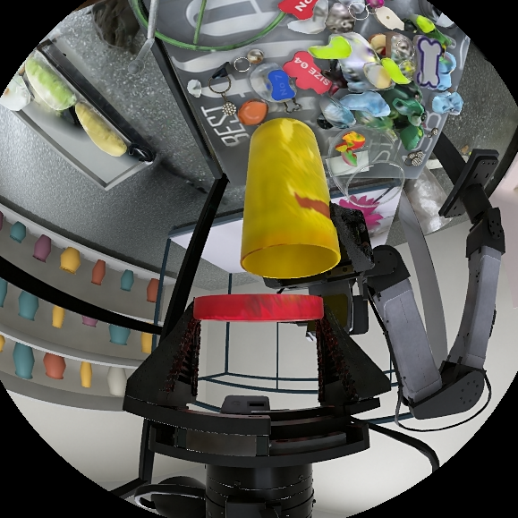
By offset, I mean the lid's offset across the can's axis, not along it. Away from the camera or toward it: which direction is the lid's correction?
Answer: Away from the camera.

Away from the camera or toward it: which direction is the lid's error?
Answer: Toward the camera.

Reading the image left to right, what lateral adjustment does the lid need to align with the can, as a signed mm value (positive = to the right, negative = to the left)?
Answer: +24 mm

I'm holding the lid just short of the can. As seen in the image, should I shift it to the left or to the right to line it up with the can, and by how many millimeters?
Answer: To the right, 24 mm

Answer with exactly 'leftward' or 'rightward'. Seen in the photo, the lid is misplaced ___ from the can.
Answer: leftward

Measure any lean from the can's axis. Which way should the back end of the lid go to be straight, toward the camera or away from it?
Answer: Toward the camera, by 3°.

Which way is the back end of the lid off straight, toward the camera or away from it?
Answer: Away from the camera, by 3°.
